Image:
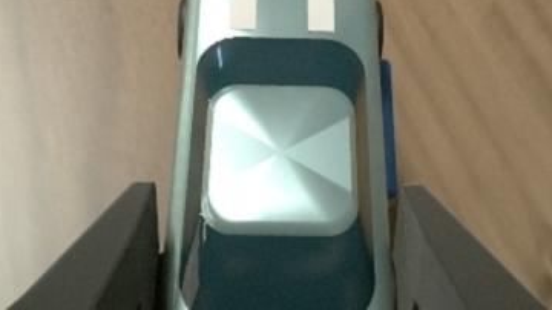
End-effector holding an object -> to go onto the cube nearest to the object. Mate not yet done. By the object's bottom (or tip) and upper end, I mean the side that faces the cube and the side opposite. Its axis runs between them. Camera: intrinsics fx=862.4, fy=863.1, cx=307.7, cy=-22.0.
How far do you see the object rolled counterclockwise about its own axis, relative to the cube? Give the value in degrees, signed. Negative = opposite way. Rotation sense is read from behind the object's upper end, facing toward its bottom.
0
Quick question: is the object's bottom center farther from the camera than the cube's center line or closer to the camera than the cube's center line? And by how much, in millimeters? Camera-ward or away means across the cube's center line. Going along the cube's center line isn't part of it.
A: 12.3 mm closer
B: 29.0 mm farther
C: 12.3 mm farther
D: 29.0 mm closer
A
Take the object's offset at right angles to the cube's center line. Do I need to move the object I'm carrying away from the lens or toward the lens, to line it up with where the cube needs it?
I need to move it away from the lens.
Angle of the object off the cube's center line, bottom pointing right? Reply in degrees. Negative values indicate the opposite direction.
6
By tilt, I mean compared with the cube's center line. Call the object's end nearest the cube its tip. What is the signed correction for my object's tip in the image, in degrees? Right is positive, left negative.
-6°
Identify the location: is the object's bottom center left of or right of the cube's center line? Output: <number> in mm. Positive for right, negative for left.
-3.9
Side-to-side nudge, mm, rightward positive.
3.9 mm
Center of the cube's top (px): (320,117)
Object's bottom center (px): (277,166)
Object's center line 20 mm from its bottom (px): (281,106)
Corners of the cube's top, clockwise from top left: (245,43), (392,55), (402,197), (239,187)
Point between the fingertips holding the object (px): (277,219)
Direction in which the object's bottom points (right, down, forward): [-0.06, 0.58, 0.82]
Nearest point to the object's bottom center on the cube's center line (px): (324,107)
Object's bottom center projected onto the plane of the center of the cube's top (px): (274,174)
